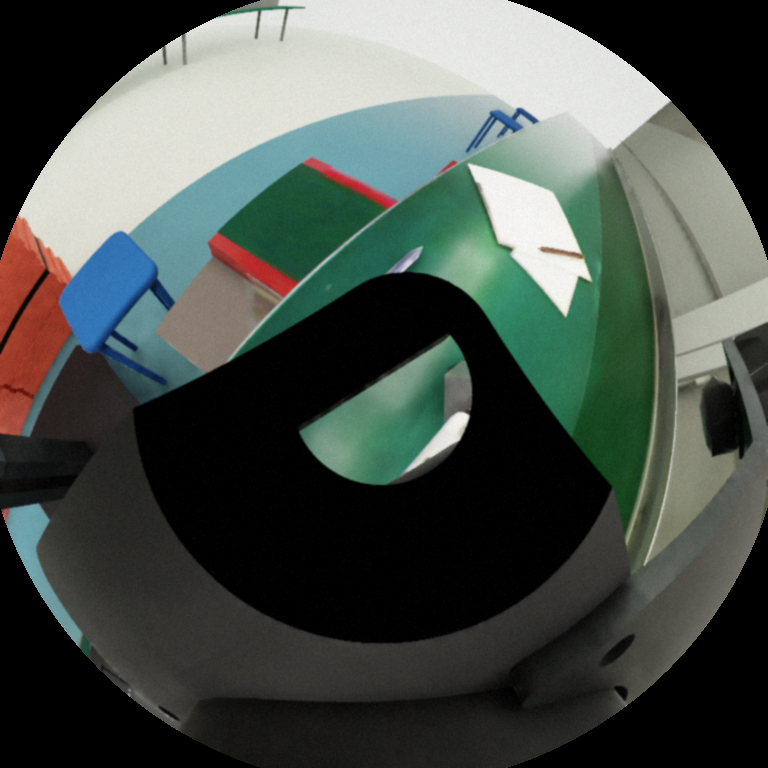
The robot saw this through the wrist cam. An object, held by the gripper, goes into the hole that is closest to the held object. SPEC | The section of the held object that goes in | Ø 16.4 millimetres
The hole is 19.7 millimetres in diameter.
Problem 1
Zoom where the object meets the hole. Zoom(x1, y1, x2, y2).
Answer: zoom(420, 370, 520, 470)
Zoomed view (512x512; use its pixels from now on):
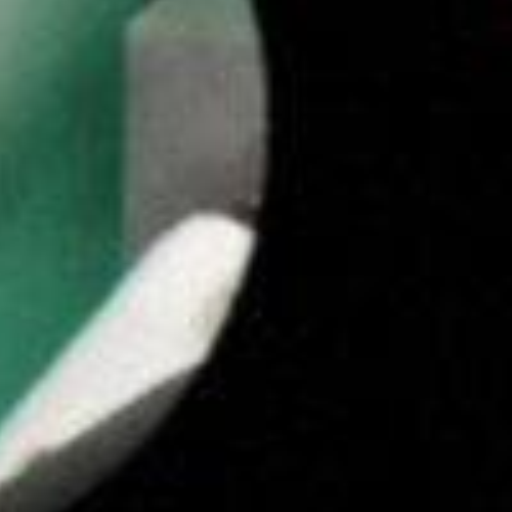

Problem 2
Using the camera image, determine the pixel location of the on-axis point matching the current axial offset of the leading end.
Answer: (285, 193)

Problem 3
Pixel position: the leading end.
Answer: (258, 207)

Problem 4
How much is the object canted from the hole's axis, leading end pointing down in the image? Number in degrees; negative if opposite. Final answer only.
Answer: -0.3

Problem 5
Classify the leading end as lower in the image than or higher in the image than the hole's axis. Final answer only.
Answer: Lower

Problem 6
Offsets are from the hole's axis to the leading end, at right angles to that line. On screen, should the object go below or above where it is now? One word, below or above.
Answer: above

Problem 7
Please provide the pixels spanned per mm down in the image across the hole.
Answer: 6.6

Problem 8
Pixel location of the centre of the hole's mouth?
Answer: (287, 189)

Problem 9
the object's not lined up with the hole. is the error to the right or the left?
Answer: to the left

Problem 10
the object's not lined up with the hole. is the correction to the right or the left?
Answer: to the right

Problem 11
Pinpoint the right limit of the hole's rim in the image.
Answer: (356, 206)

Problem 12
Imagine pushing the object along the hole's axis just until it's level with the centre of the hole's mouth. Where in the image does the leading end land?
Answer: (261, 203)
